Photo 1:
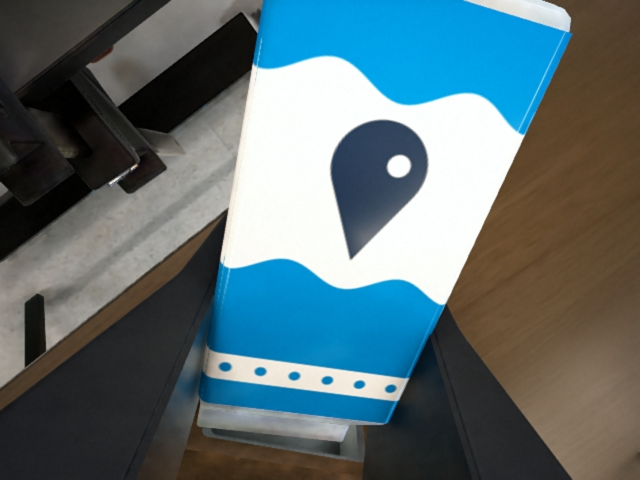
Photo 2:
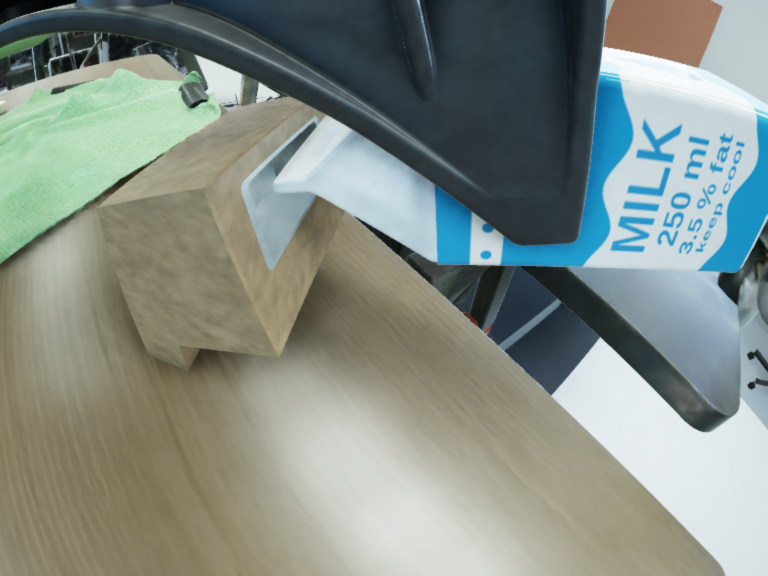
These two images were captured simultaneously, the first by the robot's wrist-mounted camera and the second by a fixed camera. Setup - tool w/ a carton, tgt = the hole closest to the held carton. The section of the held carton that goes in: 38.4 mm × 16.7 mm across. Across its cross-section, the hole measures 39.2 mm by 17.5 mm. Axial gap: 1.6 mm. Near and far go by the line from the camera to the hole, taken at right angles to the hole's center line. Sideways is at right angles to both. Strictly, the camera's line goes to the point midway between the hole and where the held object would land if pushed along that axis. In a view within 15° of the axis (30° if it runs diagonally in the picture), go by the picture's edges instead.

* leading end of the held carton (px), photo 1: (271, 432)
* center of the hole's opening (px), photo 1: (288, 418)
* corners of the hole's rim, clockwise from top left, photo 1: (221, 382), (354, 405), (359, 458), (210, 435)
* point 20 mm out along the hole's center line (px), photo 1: (305, 366)
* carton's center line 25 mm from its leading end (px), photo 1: (292, 360)
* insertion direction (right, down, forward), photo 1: [-0.26, 0.84, 0.47]
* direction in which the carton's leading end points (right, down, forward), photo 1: [-0.24, 0.85, 0.47]
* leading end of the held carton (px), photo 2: (302, 147)
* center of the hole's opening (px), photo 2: (295, 180)
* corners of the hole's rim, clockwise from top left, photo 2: (245, 185), (314, 118), (327, 177), (273, 263)
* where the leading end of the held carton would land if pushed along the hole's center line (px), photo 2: (296, 147)
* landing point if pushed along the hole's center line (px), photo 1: (270, 436)
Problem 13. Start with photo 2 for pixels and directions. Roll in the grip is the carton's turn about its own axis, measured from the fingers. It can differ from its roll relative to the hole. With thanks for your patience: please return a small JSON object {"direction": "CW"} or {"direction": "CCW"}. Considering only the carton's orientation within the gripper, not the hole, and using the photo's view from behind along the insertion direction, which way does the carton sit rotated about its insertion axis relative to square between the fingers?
{"direction": "CCW"}
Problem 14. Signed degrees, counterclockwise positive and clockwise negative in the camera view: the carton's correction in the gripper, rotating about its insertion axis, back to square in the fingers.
-5°
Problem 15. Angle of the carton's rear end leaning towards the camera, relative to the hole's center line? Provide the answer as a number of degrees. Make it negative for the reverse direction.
-1
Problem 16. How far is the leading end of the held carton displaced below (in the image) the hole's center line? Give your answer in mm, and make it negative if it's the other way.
-7.6
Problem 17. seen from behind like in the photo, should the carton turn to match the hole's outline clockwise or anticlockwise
clockwise
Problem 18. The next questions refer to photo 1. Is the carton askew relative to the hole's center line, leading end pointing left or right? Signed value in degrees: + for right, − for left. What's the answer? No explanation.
1
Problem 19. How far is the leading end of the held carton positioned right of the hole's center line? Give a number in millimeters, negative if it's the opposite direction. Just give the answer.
-3.1
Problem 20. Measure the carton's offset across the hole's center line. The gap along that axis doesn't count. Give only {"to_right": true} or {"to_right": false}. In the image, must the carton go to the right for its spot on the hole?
{"to_right": true}
